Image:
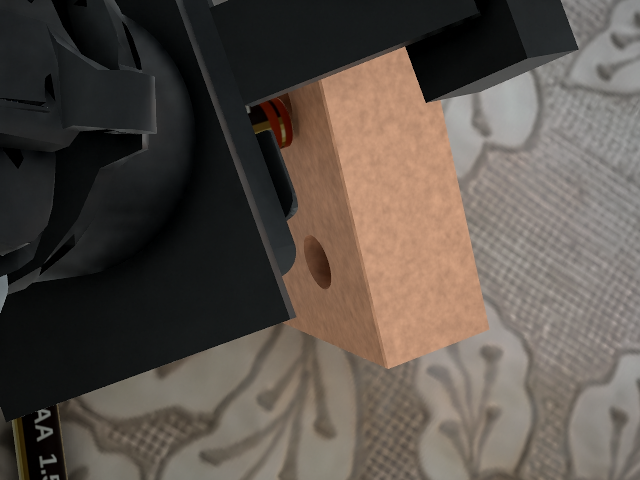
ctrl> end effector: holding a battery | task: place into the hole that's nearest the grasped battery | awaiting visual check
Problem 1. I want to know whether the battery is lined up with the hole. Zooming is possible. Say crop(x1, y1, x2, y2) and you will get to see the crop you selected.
crop(210, 20, 400, 210)
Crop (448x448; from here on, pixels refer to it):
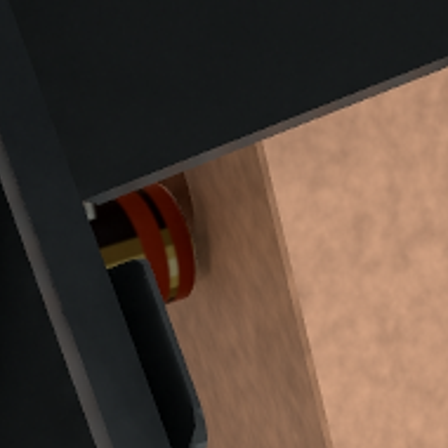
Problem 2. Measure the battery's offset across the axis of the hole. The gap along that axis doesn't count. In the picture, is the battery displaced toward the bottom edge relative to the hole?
Yes
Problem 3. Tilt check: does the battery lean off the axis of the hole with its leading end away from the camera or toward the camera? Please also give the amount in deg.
Toward, 0.8°
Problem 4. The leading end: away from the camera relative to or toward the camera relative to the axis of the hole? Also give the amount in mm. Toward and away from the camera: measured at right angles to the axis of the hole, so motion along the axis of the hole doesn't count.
Toward, 3.3 mm
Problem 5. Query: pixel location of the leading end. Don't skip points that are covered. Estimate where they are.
(172, 238)
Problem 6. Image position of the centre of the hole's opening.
(161, 191)
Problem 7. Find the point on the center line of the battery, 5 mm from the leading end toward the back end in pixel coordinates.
(133, 250)
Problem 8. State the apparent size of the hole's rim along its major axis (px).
139 px
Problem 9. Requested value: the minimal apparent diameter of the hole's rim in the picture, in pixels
52 px
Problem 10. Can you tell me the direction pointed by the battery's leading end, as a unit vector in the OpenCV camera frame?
[0.88, -0.31, 0.36]
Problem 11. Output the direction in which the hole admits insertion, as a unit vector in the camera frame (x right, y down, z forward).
[0.88, -0.31, 0.37]
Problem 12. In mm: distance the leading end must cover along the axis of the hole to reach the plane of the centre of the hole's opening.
1.8 mm
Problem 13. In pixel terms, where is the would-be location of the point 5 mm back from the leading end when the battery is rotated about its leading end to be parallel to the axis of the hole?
(134, 250)
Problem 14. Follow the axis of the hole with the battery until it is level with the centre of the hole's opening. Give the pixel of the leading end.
(186, 233)
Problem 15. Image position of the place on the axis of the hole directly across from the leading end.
(148, 195)
